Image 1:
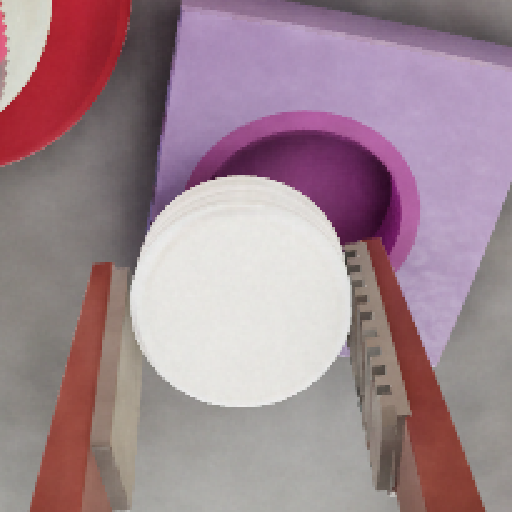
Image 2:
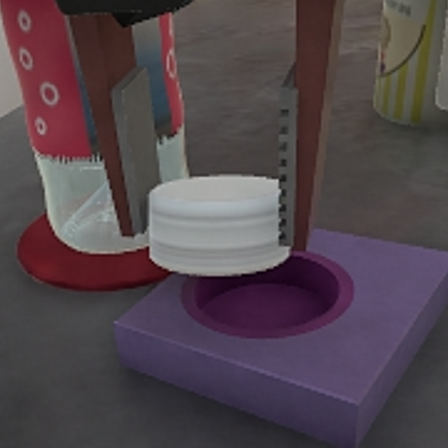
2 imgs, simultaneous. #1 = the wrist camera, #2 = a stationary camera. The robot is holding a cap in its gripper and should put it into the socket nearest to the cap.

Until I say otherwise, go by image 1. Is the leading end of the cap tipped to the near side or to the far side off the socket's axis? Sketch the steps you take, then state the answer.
Leading end at (241, 273)
10 mm back along its center line: (241, 293)
If it were straight, that would be at (242, 304)
The difference has a component of 9.6 px to the near side
At about 4.33 px/mm, that's 9.6 / 4.33 = 2.2 mm
Its back end leans asin(2.2 / 10) = 13° that way, so its leading end points to the far side
Answer: far side
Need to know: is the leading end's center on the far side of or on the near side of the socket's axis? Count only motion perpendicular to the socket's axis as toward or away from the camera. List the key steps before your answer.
Image 1: leading end at (241, 273), socket at (300, 222)
Image 2: leading end at (218, 254), socket at (264, 288)
Let g be the gap along the axis, d the offset away from image 1's camera, and s the offset to the right in image 1
s ≈ -12.7 mm
In image 1 it looks 7.9 mm out along the axis: 0.53 g + 0.85 d + 0.06 s = 7.9
In image 2 it looks 10.2 mm out along the axis: 0.85 g - 0.52 d - 0.11 s = 10.2
Solving: g = 12.0 mm, d = 2.7 mm
Answer: far side
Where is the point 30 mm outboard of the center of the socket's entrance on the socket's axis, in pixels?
(314, 312)
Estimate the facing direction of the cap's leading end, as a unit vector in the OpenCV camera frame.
[0.07, -0.29, 0.96]
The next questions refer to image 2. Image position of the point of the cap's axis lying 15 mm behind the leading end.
(218, 202)
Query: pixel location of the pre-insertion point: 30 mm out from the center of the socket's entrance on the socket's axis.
(263, 193)
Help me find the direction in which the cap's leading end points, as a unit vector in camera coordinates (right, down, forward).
[0.06, 0.91, 0.42]
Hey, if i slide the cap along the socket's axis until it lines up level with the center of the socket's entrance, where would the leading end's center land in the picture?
(220, 289)
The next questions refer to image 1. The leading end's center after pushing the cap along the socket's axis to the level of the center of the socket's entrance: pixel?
(240, 239)
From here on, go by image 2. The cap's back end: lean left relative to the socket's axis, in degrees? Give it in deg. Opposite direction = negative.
-3
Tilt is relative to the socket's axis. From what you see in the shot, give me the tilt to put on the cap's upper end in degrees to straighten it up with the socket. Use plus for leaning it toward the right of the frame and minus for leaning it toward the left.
-3°
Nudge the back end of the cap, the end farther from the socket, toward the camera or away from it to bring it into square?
Toward the camera
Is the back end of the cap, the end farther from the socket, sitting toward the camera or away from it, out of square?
Away from it
